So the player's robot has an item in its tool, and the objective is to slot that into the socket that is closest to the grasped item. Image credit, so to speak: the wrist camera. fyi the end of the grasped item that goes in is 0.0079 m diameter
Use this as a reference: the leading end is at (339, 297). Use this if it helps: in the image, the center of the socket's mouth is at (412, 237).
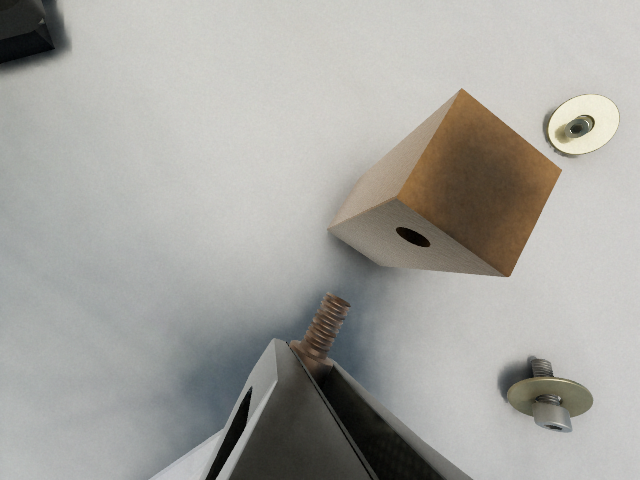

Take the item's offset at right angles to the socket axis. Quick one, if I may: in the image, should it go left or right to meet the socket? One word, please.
right
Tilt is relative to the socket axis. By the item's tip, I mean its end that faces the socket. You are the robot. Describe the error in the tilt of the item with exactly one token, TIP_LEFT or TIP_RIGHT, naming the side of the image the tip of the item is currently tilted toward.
TIP_LEFT
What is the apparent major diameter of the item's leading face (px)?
29 px
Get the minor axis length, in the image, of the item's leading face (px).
1 px
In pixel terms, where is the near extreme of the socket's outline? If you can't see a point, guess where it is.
(416, 232)
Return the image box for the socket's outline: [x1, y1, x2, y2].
[395, 226, 430, 247]
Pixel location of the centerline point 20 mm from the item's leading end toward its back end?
(305, 365)
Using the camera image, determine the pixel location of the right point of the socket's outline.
(429, 246)
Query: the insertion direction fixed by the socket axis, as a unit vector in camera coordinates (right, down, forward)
[0.53, -0.83, 0.15]
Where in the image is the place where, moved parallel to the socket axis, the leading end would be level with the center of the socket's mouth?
(383, 223)
